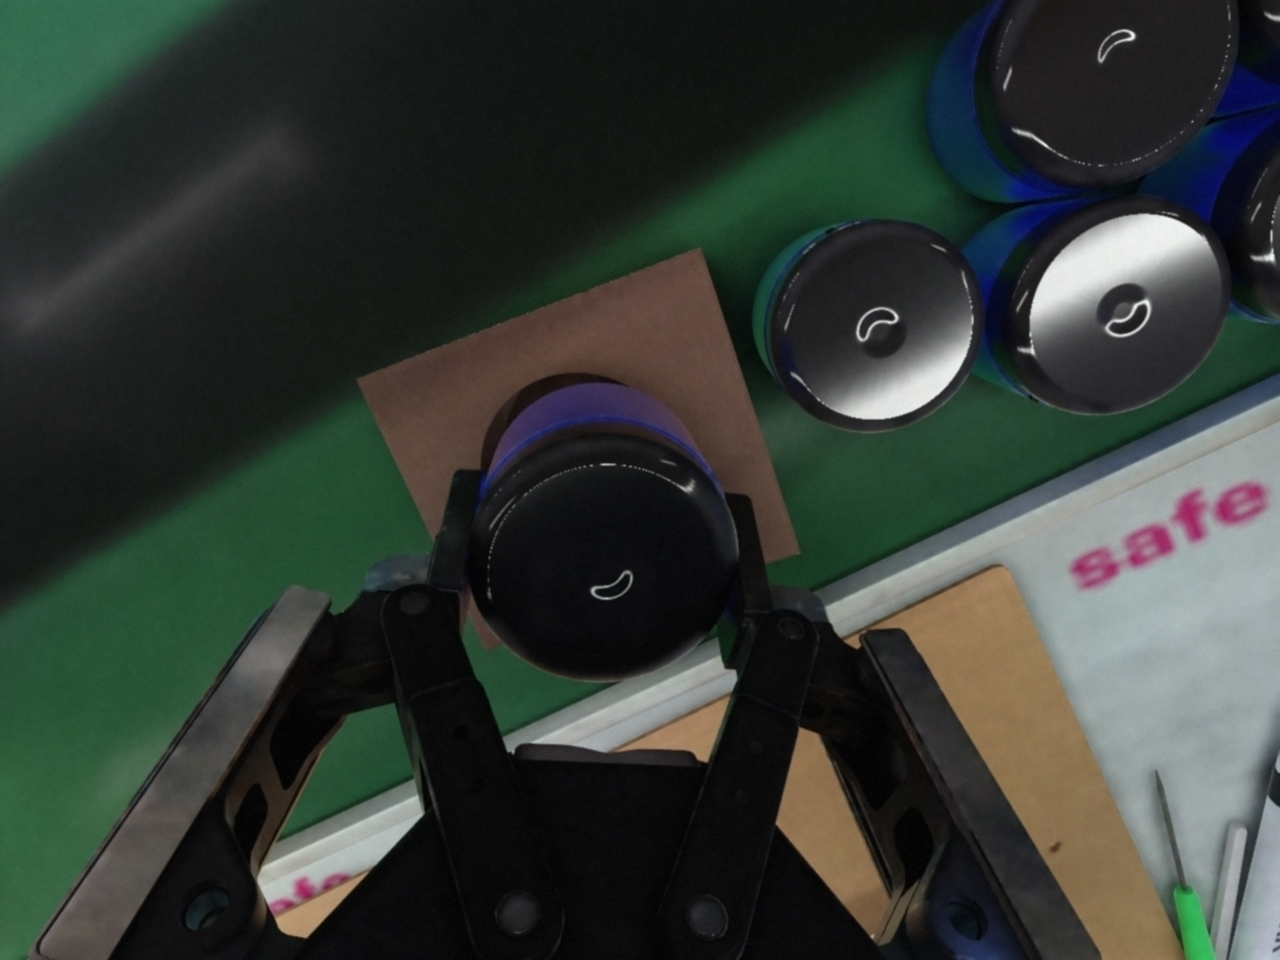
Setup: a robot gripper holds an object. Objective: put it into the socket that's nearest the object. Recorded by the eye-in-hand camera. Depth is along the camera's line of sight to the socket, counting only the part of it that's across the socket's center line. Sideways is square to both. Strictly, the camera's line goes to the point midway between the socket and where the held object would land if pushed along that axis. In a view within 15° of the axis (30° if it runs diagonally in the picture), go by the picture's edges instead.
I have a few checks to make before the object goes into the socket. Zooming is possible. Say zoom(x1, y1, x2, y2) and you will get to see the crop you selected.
zoom(360, 270, 750, 660)
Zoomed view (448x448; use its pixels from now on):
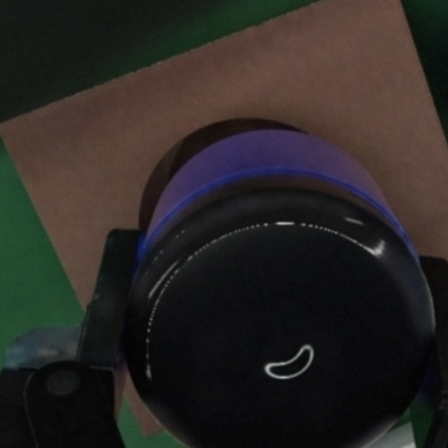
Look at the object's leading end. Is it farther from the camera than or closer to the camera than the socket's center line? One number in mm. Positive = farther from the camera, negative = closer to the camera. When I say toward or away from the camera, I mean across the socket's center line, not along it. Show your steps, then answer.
Leading end at x=273, y=249, socket at x=252, y=233
Gap along the axis ≈ 15.4 mm
Pushed straight in, it lands at x=279, y=231
Its miss has a component of 11.8 px closer to the camera
Scale that way ≈ 3.65 px/mm
Offset = 11.8 / 3.65 = 3.2 mm
=> -3.2
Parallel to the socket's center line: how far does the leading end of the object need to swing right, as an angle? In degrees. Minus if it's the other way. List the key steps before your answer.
Leading end at x=273, y=249
50 mm back along its center line: x=281, y=340
If it were straight, that would be at x=243, y=332
The difference has a component of 38.0 px right
At about 5.39 px/mm, that's 38.0 / 5.39 = 7.1 mm
Its rear end leans asin(7.1 / 50) = 8° that way, so its leading end points left
=> 8
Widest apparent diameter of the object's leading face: 245 px
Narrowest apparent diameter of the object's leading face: 229 px
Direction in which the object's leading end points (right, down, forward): [-0.09, -0.33, 0.94]
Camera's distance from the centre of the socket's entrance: 21.8 cm
